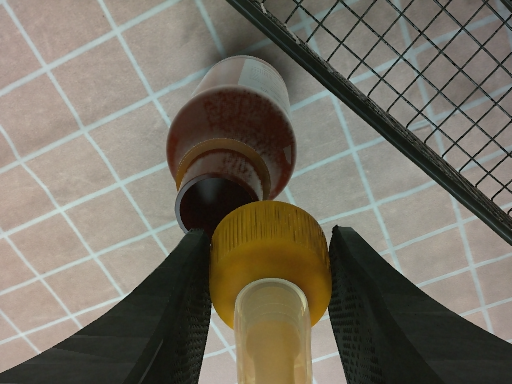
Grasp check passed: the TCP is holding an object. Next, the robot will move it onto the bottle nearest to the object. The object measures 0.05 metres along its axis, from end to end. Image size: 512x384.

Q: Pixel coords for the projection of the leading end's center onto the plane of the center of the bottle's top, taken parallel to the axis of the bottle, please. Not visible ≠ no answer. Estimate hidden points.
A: [268, 242]

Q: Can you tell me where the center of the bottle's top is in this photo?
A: [217, 212]

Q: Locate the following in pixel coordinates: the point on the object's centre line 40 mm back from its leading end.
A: [272, 370]

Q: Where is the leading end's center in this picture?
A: [268, 250]

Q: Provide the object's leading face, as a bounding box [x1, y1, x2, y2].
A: [210, 199, 326, 295]

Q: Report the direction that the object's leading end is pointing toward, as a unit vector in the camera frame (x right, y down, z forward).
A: [0.01, -0.46, 0.89]

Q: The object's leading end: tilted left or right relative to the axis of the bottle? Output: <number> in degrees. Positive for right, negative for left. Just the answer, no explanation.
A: -0.8

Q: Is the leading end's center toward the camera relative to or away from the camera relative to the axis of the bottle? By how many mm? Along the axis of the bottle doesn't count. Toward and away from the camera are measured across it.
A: Away, 8.4 mm

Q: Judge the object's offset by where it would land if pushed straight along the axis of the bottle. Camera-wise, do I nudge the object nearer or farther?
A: nearer
